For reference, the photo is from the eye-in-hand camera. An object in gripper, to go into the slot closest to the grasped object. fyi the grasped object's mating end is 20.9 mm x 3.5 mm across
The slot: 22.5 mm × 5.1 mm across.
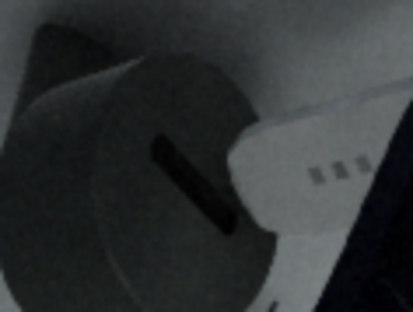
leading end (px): (239,190)
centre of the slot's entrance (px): (195,186)
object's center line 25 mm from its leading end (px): (364,159)
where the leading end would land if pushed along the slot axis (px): (217,196)
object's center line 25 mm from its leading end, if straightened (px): (364,155)

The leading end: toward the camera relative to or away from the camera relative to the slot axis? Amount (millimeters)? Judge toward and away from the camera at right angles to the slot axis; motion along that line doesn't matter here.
away, 4.8 mm

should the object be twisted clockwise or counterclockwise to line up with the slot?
counterclockwise

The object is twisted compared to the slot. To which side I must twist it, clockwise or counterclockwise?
Counterclockwise

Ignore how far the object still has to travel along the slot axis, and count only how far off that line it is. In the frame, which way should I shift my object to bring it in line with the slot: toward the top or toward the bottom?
top
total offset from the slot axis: 5.4 mm
